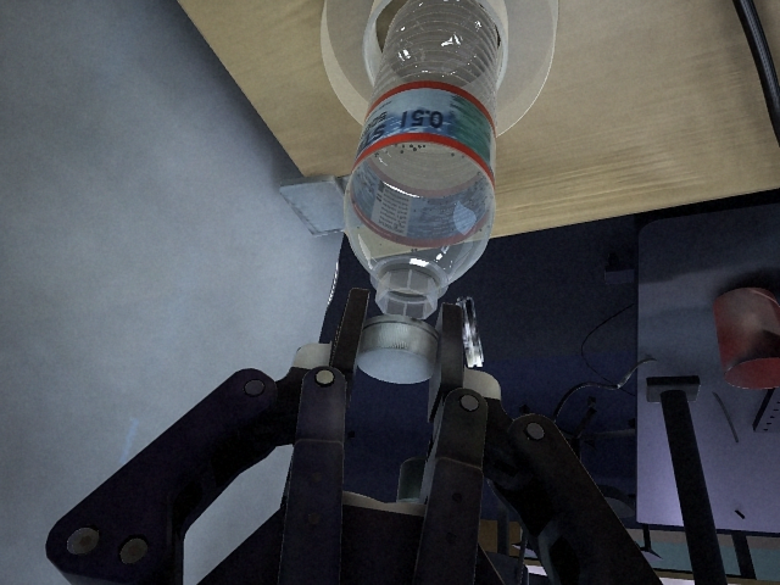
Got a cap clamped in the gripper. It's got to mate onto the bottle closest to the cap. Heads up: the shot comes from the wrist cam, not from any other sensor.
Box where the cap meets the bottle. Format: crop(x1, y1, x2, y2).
crop(320, 260, 470, 410)
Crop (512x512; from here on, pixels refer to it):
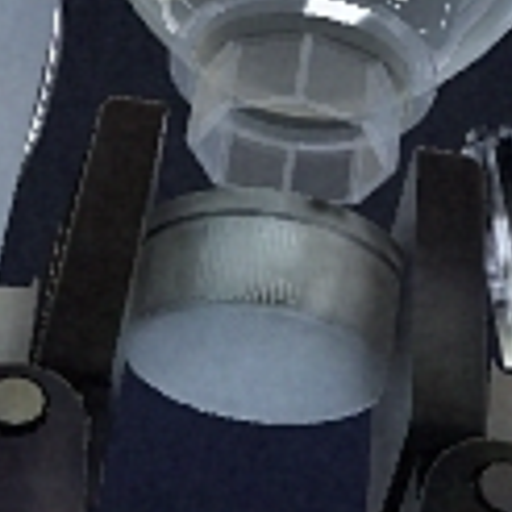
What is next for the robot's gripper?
Shift the cap 5.1 mm farther from the camera. Then push it straight on.
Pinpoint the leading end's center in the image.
[270, 261]
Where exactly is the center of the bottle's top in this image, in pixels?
[291, 155]
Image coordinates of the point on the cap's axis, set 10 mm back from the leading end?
[258, 348]
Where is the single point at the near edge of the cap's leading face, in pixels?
[280, 188]
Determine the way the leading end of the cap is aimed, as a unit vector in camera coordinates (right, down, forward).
[0.13, -0.82, 0.56]
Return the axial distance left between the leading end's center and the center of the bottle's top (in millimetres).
16.4 mm
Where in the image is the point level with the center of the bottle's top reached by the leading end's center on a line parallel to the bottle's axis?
[289, 129]
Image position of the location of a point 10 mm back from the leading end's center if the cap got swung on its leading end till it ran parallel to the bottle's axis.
[258, 348]
